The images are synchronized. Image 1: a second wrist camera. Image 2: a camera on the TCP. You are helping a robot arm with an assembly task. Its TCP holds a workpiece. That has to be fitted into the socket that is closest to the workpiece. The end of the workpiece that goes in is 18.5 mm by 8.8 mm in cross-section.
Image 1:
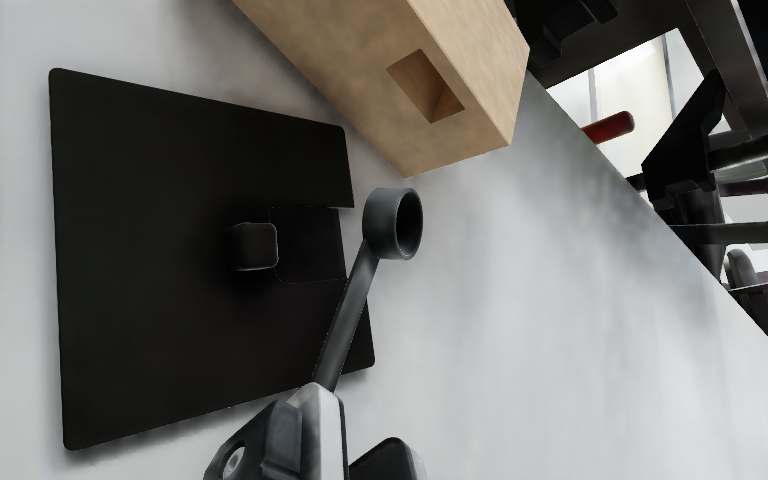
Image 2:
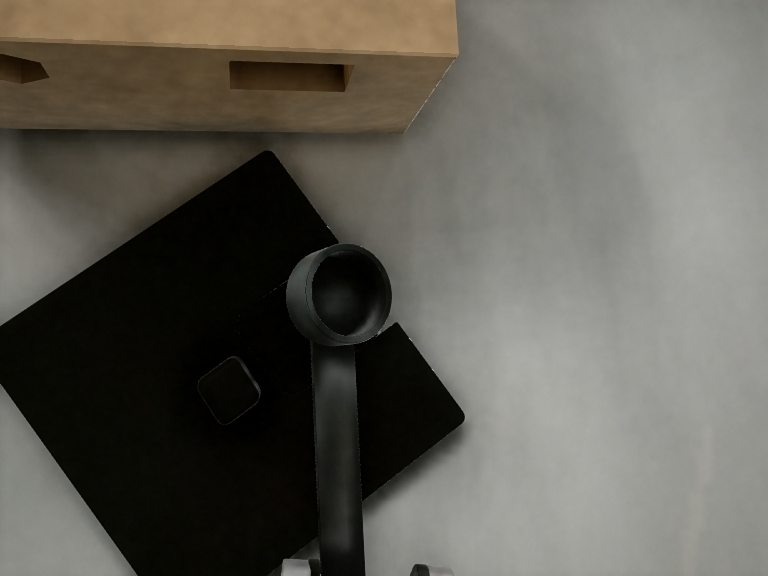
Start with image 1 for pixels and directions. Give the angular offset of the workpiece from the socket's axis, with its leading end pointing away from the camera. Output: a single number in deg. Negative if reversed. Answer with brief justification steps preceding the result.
Leading end at (403, 194)
50 mm back along its center line: (342, 378)
If it were straight, that would be at (341, 378)
The difference has a component of 0.4 px further from the camera
At about 0.89 px/mm, that's 0.4 / 0.89 = 0.4 mm
Its rear end leans asin(0.4 / 50) = 0° that way
Final answer: 0
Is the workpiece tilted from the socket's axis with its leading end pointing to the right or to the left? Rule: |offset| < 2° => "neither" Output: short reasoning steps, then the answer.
Leading end at (403, 194)
50 mm back along its center line: (342, 378)
If it were straight, that would be at (341, 378)
The difference has a component of 1.1 px to the right
At about 4.72 px/mm, that's 1.1 / 4.72 = 0.2 mm
Its rear end leans asin(0.2 / 50) = 0° that way
Final answer: neither
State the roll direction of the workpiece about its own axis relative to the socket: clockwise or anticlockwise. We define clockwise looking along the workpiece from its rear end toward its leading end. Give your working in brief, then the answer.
Across its leading end, its midline runs from (389, 194) to (419, 194)
Matched to the socket, that would run from (391, 198) to (416, 191)
So it's rolled about 20° clockwise
Final answer: Clockwise
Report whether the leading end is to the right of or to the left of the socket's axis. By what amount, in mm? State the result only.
Right, 4.0 mm
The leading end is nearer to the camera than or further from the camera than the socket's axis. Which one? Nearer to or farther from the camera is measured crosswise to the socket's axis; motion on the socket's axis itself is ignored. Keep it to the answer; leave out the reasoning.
Further
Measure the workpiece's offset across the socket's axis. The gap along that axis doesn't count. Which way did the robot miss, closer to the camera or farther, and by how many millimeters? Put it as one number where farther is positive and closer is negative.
+7.5 mm
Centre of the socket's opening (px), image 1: (425, 89)
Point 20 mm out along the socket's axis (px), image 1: (407, 138)
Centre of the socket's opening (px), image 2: (290, 77)
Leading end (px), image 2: (336, 246)
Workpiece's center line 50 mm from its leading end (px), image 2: (352, 513)
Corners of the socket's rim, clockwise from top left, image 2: (229, 60), (355, 64), (344, 92), (229, 89)
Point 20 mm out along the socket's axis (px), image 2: (294, 179)
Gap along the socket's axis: 32.2 mm
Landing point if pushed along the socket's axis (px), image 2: (329, 85)
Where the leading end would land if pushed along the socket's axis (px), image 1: (431, 112)
